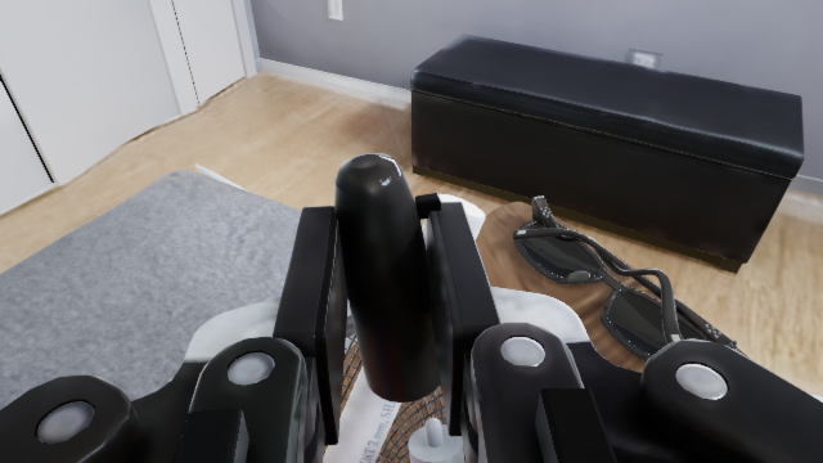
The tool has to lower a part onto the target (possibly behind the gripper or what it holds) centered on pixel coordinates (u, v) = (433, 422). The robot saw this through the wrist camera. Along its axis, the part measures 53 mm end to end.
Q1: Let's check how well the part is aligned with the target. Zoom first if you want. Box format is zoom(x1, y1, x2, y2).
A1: zoom(270, 203, 530, 463)
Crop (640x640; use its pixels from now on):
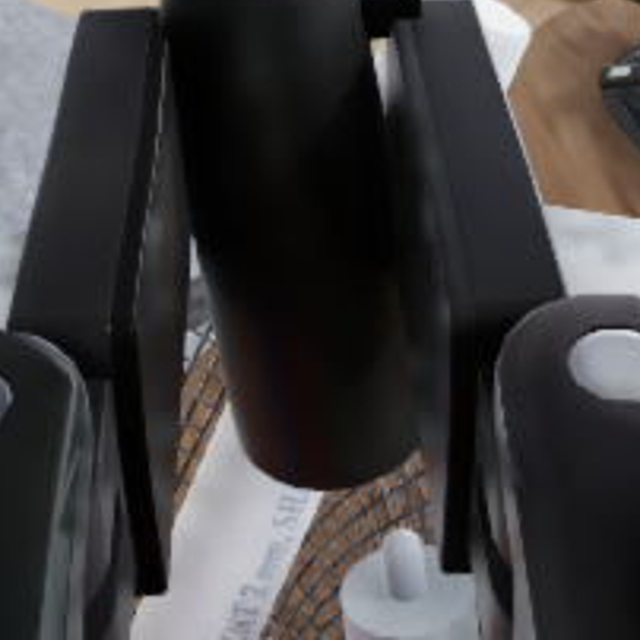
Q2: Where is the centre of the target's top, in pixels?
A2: (402,539)
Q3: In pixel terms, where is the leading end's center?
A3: (335,409)
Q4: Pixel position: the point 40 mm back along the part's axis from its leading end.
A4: (265,45)
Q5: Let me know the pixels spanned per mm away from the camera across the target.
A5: 8.7
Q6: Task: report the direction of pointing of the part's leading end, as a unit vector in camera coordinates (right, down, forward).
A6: [0.13, 0.83, 0.55]
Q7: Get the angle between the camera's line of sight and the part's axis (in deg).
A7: 43°
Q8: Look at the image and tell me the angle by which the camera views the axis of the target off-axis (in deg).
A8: 32°
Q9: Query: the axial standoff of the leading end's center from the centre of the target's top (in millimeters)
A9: 23 mm
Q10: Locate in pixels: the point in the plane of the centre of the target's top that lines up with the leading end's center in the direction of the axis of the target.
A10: (346,552)
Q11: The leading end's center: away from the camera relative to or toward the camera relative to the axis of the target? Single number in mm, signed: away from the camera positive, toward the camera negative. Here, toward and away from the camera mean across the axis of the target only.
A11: -1
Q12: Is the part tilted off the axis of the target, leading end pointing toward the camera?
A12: Yes
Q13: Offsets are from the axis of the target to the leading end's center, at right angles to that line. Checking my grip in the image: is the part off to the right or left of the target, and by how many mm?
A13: Left, 6 mm
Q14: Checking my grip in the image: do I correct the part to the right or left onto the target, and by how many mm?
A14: Right, 6 mm
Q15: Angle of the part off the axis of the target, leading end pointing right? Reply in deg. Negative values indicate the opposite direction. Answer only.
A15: +5
